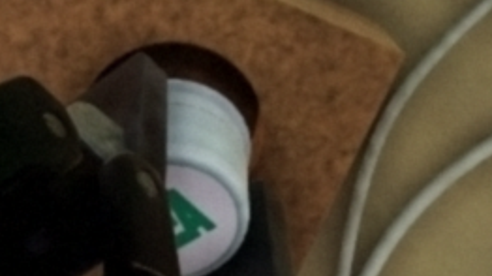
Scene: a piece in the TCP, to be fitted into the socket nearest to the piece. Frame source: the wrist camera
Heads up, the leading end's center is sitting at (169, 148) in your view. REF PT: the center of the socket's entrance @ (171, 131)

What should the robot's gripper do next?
Swing the piece's rear end 12.7 degrees toward the viewer, pivoting on its leading end. Move the piece 2 mm toward the viewer. Then slide it straight in.
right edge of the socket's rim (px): (263, 134)
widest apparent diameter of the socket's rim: 186 px
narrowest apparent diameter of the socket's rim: 174 px
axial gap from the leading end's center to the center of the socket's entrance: 4 mm
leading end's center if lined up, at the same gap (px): (171, 138)
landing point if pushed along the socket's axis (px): (170, 141)
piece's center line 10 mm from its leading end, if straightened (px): (169, 167)
